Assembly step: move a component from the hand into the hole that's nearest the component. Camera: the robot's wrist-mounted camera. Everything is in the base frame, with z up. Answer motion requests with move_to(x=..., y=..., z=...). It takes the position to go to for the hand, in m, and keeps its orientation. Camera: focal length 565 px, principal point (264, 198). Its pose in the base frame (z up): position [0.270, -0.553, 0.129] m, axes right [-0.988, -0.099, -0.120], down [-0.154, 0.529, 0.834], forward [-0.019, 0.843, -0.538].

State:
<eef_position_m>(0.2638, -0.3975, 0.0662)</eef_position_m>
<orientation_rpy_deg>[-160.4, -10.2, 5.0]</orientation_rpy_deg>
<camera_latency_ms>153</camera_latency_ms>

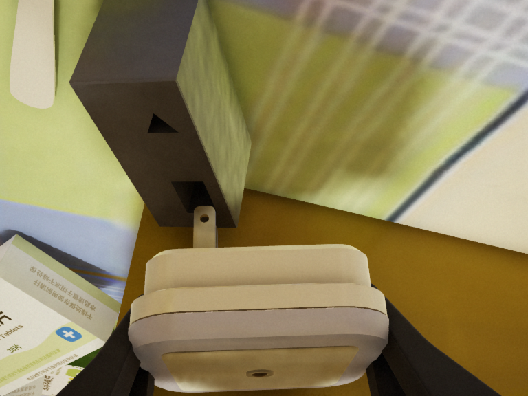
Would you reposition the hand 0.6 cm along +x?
move_to(x=0.2698, y=-0.3975, z=0.0662)
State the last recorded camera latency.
153 ms
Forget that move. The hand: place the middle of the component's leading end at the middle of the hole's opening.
move_to(x=0.2681, y=-0.4005, z=0.0620)
